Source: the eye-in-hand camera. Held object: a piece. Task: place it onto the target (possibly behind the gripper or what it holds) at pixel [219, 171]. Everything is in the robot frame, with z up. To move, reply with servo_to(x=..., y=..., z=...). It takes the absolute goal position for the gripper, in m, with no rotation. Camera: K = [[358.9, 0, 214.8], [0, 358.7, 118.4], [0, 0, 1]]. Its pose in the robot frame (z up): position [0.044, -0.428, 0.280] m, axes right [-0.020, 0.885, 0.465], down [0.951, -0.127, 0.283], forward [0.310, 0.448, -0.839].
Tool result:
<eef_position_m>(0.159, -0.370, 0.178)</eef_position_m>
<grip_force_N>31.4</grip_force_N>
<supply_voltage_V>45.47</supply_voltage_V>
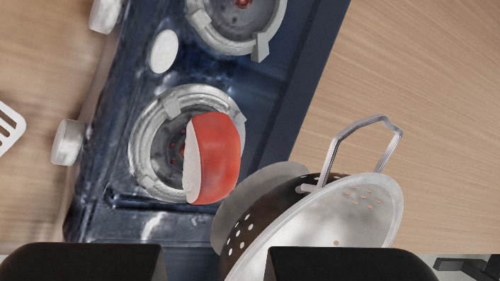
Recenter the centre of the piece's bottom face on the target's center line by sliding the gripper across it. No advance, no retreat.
servo_to(x=0.154, y=-0.373, z=0.178)

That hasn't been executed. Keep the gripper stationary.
servo_to(x=0.159, y=-0.370, z=0.178)
